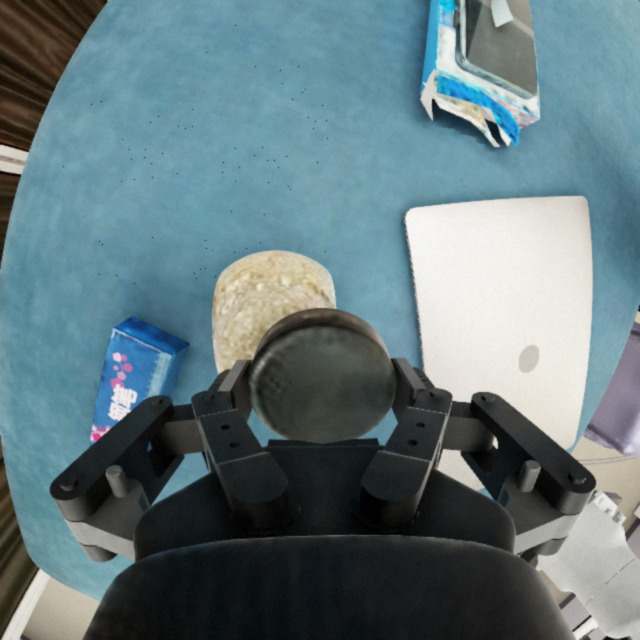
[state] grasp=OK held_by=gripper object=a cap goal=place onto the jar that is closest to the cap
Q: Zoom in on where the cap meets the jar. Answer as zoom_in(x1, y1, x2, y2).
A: zoom_in(120, 180, 470, 530)
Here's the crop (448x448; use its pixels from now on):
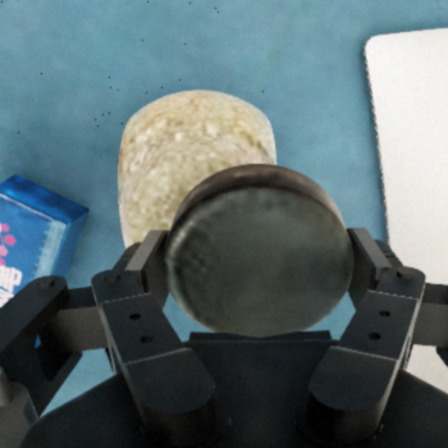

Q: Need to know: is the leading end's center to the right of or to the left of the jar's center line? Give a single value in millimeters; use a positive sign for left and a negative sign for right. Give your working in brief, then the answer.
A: Leading end at [258, 245], jar at [197, 223]
Gap along the axis ≈ 9.8 mm
Pushed straight on, it lands at [255, 235]
Its miss has a component of 56.6 px right
Scale that way ≈ 2.55 px/mm
Offset = 56.6 / 2.55 = 22.2 mm
Answer: -22.2

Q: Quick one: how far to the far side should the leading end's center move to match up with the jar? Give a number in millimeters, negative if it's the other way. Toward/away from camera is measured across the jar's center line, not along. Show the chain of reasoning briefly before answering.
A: Leading end at [258, 245], jar at [197, 223]
Gap along the axis ≈ 9.8 mm
Pushed straight on, it lands at [255, 235]
Its miss has a component of 18.2 px to the far side
Scale that way ≈ 2.39 px/mm
Offset = 18.2 / 2.39 = 7.6 mm
Answer: -7.6

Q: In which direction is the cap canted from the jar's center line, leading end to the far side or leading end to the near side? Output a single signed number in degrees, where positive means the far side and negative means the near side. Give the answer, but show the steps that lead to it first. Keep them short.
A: If it were straight, the cap would be seen about 23° from end-on
It's seen about 32° from end-on
Its back end leans 32 - 23 = 9° to the far side, so its leading end points to the near side
Answer: -9

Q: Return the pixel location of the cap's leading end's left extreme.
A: [172, 249]

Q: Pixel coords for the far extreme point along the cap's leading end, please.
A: [264, 310]

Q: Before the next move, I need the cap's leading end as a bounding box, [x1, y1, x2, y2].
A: [171, 163, 344, 310]

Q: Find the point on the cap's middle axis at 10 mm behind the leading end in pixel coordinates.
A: [258, 260]

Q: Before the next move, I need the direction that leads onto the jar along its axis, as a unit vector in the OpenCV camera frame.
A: [-0.11, -0.23, 0.97]

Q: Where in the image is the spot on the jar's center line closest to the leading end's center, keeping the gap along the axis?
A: [196, 232]
